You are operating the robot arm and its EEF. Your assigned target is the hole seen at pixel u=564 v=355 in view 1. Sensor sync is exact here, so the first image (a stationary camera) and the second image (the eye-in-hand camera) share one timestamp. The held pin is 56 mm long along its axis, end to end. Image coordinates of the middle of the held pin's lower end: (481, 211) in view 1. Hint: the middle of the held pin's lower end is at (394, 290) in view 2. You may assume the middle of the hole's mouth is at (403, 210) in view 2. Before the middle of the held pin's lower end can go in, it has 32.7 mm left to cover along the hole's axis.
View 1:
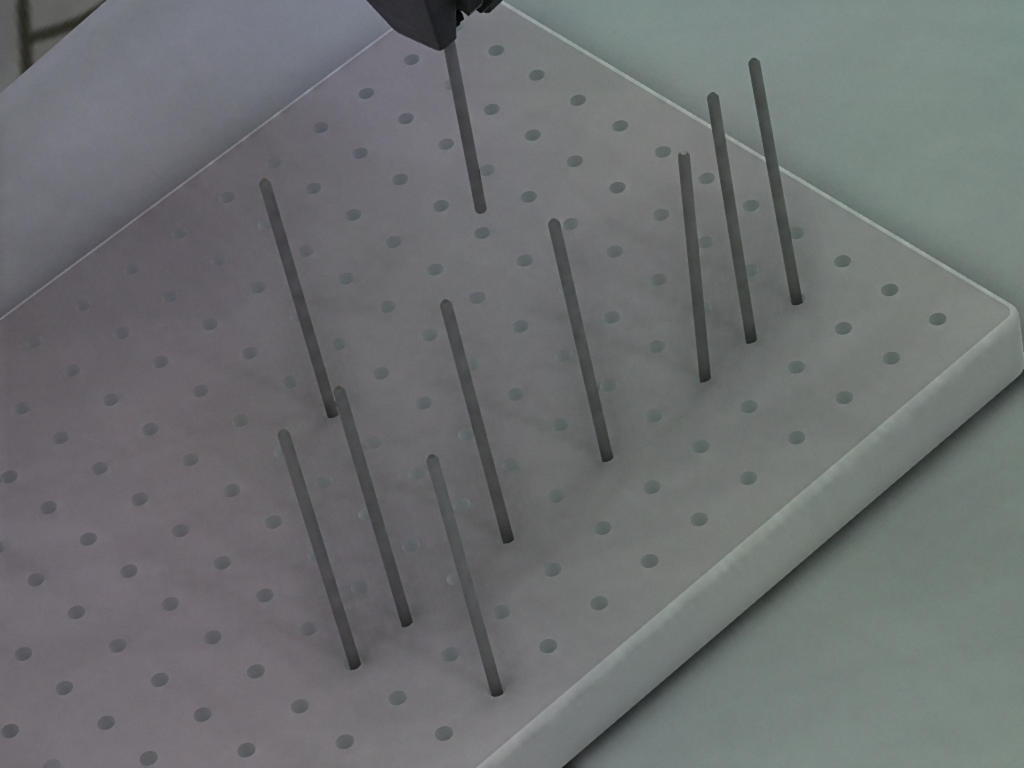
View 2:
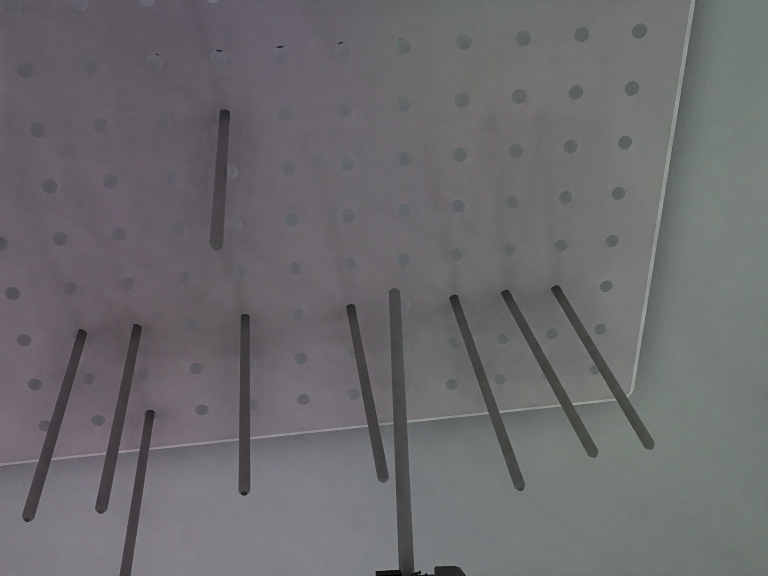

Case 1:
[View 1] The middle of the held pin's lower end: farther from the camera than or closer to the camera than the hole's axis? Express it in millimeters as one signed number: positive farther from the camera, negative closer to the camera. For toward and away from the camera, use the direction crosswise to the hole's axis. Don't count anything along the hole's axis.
-1
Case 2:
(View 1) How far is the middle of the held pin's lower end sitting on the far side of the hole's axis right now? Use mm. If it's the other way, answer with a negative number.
-1
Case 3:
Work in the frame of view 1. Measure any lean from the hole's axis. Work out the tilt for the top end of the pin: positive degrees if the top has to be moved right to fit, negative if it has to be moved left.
-2°
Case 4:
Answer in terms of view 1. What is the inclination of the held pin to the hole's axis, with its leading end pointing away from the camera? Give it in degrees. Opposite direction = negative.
14
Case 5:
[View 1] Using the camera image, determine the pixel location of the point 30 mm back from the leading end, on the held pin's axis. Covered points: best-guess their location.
(458, 90)
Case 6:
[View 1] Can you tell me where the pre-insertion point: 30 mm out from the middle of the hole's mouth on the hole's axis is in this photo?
(530, 208)
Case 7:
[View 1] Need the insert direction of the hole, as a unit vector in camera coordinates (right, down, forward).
[0.17, 0.69, 0.70]
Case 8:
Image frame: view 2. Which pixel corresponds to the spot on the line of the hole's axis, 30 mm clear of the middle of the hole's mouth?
(433, 294)
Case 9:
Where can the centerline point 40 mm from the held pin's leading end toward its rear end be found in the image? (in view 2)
(405, 532)
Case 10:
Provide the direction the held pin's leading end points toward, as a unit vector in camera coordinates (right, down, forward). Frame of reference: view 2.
[-0.02, -0.68, 0.74]
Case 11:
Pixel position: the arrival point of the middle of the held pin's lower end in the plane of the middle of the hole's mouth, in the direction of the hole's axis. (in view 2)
(368, 198)
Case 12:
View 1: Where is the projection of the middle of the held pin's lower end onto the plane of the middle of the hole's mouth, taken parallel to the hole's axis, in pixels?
(520, 371)
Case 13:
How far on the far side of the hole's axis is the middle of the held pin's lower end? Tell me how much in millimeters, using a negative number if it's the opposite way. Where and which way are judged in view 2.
-4
